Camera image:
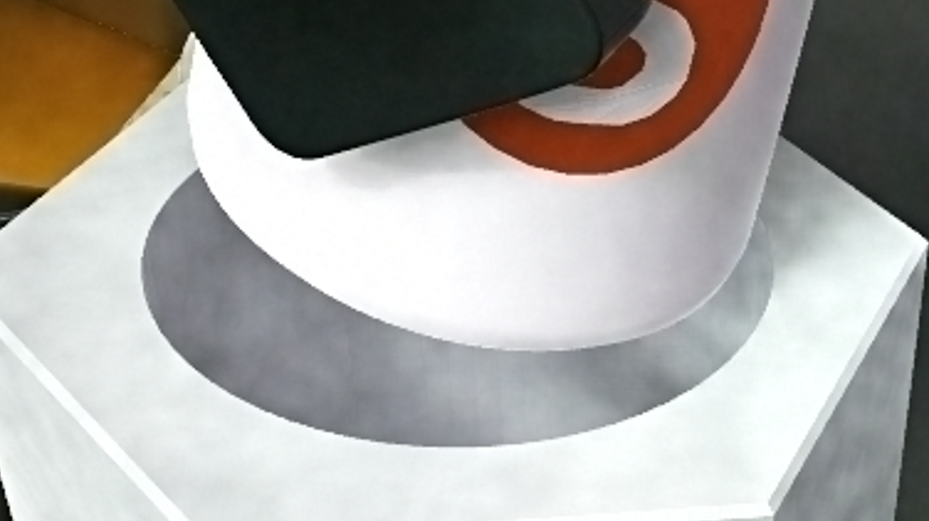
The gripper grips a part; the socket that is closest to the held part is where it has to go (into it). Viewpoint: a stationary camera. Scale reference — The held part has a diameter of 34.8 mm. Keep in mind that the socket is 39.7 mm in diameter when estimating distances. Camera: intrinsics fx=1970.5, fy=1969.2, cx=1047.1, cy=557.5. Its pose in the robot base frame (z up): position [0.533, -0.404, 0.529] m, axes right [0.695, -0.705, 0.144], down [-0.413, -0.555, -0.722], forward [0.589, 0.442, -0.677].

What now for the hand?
Swing the part's top 13 degrees left and 4 degrees to the far side, pivoting on its lower end. Then guide it straight in.

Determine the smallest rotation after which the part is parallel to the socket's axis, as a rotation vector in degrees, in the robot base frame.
[-10, -8, 0]

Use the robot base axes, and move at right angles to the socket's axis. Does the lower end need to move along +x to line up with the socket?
no

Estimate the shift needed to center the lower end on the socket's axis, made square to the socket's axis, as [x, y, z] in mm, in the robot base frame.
[-0.9, -0.2, 0.0]

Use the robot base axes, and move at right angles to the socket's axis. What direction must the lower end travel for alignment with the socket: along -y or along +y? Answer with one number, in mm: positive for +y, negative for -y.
-0.2
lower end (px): (475, 189)
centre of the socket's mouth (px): (469, 250)
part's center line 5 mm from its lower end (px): (489, 126)
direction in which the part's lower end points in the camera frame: [-0.37, 0.66, 0.65]
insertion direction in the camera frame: [-0.14, 0.72, 0.68]
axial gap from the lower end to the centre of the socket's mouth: 4.4 mm
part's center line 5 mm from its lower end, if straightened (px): (471, 121)
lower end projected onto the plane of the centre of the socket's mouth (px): (479, 245)
